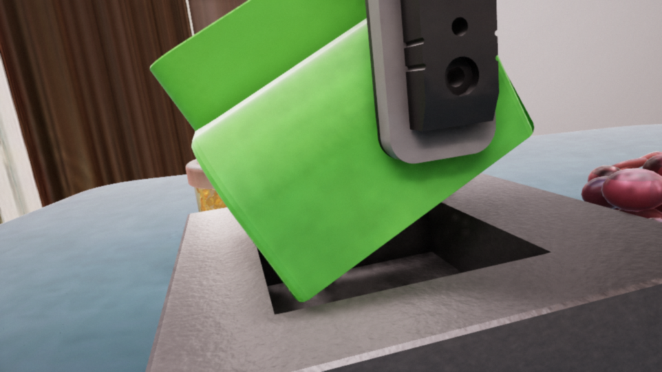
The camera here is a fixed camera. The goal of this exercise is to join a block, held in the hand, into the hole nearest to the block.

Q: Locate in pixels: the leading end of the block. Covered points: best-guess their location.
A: [371, 186]
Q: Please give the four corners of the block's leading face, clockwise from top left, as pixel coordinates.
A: [263, 222], [412, 117], [537, 131], [300, 306]
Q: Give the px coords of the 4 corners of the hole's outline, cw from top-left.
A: [251, 228], [427, 196], [552, 252], [274, 314]
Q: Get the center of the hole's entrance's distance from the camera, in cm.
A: 12.9 cm
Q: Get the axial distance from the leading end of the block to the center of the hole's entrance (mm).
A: 15.1 mm
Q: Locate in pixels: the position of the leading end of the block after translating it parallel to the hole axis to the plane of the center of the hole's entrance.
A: [376, 238]
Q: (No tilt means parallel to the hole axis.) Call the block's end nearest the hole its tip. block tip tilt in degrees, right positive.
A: 24
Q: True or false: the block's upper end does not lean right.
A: true
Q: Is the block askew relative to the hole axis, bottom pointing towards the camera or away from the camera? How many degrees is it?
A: away, 10°
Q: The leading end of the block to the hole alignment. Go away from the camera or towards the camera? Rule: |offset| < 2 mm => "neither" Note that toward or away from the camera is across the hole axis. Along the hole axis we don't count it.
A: neither
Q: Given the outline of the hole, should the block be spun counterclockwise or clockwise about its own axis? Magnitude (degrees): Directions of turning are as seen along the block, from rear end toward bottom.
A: clockwise, 1°
